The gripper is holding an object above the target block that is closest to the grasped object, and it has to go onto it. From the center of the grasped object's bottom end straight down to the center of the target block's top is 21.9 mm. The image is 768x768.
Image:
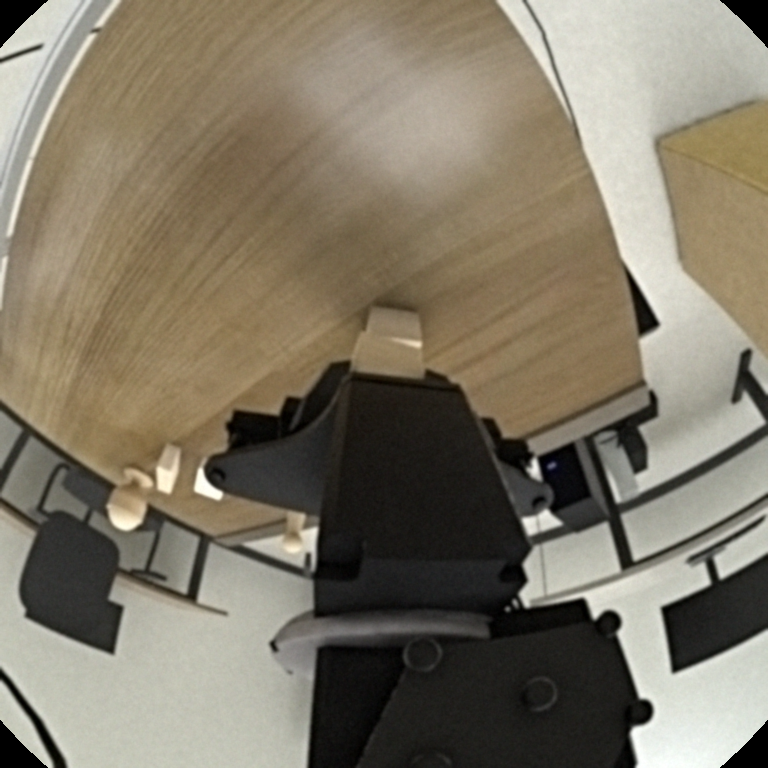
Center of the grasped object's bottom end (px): (381, 361)
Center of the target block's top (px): (390, 358)
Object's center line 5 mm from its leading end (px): (381, 369)
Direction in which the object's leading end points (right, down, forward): [0.02, -0.69, 0.72]
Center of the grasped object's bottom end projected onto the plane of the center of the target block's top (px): (382, 333)

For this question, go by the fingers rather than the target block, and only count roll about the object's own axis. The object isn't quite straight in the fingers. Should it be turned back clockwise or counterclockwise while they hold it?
It should be turned back counterclockwise, 11 degrees.

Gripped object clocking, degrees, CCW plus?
-11°

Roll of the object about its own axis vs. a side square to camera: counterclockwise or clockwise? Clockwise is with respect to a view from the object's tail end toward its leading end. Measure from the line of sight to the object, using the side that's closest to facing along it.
Clockwise

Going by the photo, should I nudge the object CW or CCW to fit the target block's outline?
Nudge it 9° CCW.

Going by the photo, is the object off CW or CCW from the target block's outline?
It's off 9° CW.

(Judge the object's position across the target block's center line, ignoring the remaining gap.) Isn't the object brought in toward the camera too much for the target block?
Yes

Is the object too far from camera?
No
